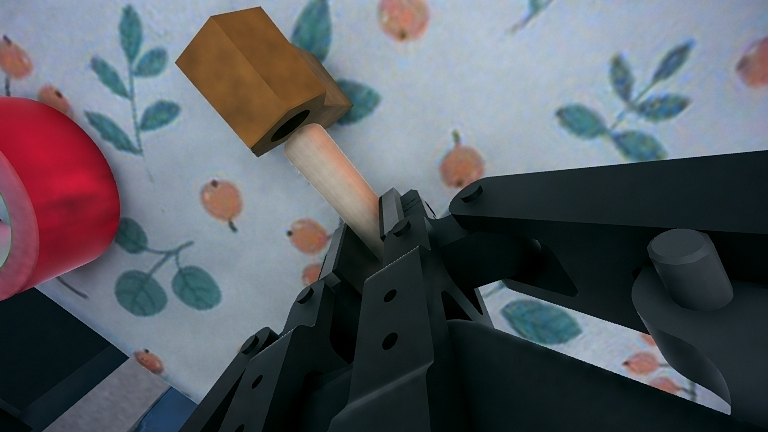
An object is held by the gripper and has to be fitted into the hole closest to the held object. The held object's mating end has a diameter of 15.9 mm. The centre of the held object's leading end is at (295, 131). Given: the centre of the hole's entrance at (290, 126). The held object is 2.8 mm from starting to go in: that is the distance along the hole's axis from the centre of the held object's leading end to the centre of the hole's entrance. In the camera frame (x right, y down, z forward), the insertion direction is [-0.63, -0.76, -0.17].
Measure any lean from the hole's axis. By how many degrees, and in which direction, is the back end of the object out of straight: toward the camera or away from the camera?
7°, away from the camera
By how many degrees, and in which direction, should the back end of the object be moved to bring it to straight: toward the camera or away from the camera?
7°, toward the camera
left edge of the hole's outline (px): (271, 141)
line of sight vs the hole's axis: 78°
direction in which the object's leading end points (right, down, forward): [-0.61, -0.73, -0.30]
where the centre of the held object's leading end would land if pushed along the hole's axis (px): (289, 125)
